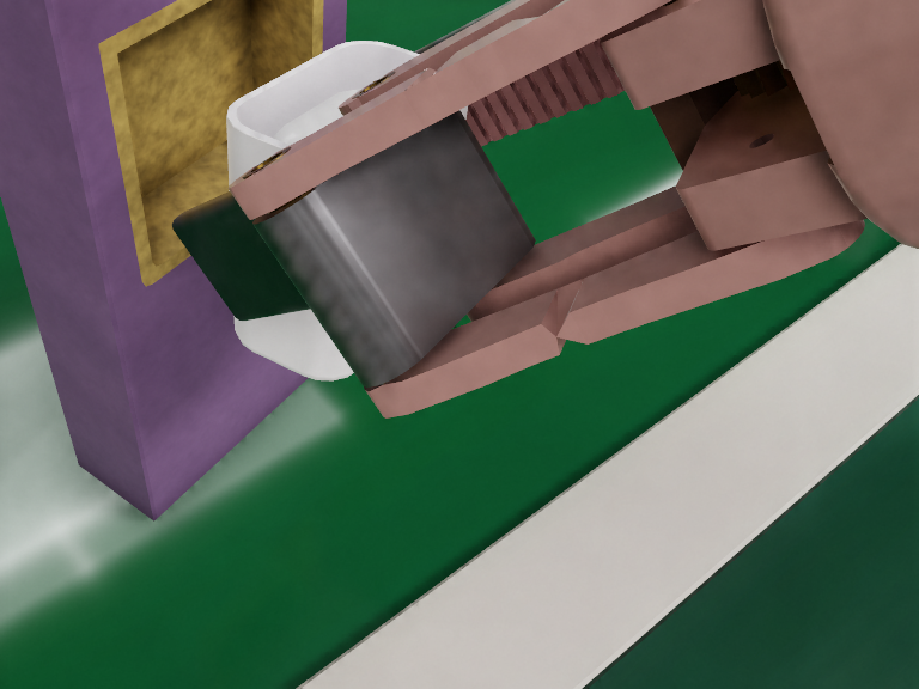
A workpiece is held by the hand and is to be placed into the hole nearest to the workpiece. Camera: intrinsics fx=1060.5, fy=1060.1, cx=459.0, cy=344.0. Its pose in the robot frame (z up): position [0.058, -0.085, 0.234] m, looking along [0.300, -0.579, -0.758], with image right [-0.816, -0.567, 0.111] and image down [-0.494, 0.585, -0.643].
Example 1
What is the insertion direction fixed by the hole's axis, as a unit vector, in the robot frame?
[1.00, 0.00, 0.00]
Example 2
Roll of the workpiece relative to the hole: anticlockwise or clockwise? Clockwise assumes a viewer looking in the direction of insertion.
clockwise
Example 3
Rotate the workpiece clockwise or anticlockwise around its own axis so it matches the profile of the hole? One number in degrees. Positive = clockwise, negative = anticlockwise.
-9
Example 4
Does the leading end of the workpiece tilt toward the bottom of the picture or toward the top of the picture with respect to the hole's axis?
down
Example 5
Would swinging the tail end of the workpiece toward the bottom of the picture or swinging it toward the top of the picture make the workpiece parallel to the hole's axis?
down
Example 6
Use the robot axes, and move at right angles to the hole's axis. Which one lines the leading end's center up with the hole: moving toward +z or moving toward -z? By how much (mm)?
+z, 4.9 mm
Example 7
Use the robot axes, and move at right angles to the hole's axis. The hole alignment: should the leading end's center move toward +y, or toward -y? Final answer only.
-y
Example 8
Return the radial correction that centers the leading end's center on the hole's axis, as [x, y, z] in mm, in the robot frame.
[0.0, -4.6, 4.9]
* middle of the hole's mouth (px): [230, 110]
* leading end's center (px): [286, 184]
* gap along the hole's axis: 17.7 mm
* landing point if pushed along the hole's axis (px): [215, 142]
